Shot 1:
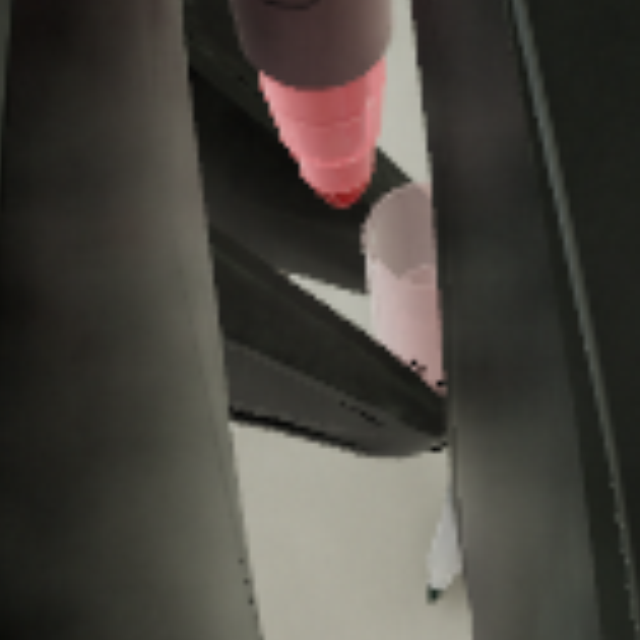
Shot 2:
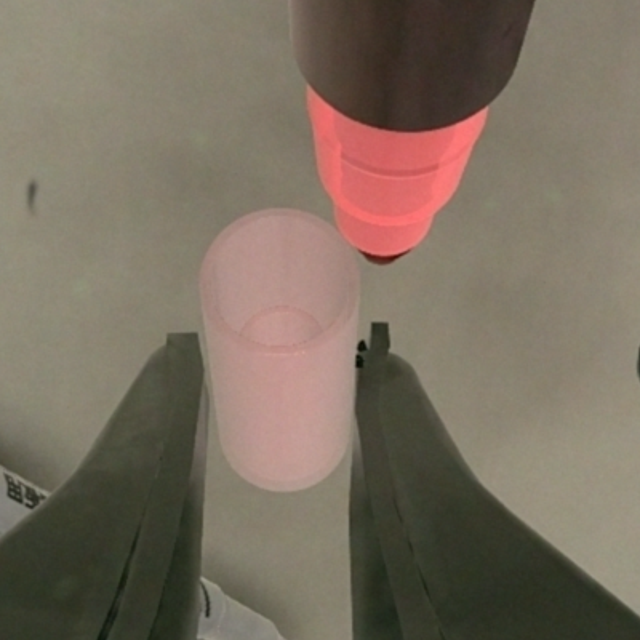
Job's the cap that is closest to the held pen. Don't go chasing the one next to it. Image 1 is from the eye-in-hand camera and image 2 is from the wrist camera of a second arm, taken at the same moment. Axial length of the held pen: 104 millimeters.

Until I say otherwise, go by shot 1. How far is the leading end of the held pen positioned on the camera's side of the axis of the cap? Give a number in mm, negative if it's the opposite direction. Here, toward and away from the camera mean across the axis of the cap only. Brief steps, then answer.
Shot 1: leading end at (340, 199), cap at (426, 235)
Shot 2: leading end at (382, 251), cap at (279, 280)
Let g be the gap along the axis, d the offset away from shot 1's camera, and s the offset to the right in shot 1
s ≈ -7.6 mm
In shot 1 it looks 3.5 mm out along the axis: 0.44 g + 0.9 d + 0.05 s = 3.5
In shot 2 it looks 1.6 mm out along the axis: 0.38 g - 0.27 d + 0.89 s = 1.6
Solving: g = 18.6 mm, d = -4.8 mm
Answer: 4.8
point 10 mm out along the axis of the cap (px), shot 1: (423, 188)
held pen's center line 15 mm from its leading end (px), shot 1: (327, 111)
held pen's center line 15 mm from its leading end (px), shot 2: (397, 143)
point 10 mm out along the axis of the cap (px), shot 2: (278, 227)
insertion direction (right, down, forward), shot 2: [-0.03, 0.43, 0.90]
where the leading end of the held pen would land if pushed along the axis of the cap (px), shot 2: (370, 348)
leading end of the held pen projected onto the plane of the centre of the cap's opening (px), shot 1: (354, 285)
